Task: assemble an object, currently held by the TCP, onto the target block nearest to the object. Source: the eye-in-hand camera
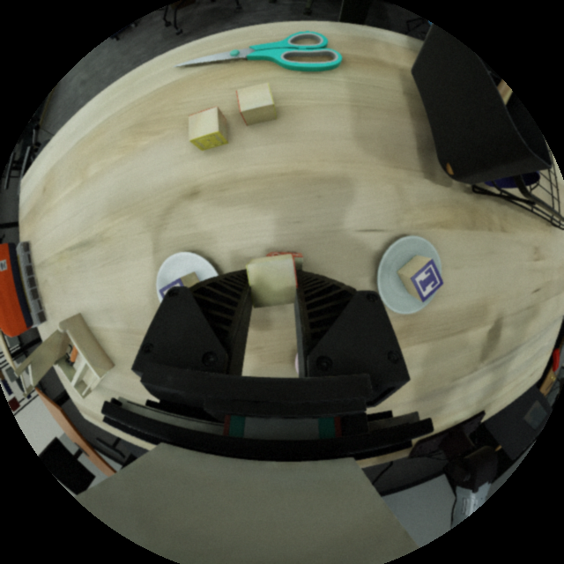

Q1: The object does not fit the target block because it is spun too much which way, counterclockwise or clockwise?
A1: counterclockwise

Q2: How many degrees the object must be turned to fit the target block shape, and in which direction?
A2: 9° clockwise

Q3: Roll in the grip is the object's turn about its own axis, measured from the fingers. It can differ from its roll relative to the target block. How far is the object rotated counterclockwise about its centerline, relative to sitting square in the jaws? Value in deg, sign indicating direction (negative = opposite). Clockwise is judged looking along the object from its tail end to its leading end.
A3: 9
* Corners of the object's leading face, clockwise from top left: (252, 259), (291, 253), (296, 290), (258, 295)
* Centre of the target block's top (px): (283, 274)
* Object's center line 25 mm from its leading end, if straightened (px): (271, 282)

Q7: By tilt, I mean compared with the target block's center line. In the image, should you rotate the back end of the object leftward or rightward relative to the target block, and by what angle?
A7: Leftward, 3°

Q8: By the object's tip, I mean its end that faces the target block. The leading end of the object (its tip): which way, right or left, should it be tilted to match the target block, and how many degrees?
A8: Right, 3°

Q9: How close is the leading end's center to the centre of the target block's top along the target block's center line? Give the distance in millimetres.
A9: Unclear when looking along the axis: roughly 0 to 12 mm. A side view would help.
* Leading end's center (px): (274, 274)
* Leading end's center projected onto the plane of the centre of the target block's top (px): (275, 273)
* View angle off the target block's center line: 12°
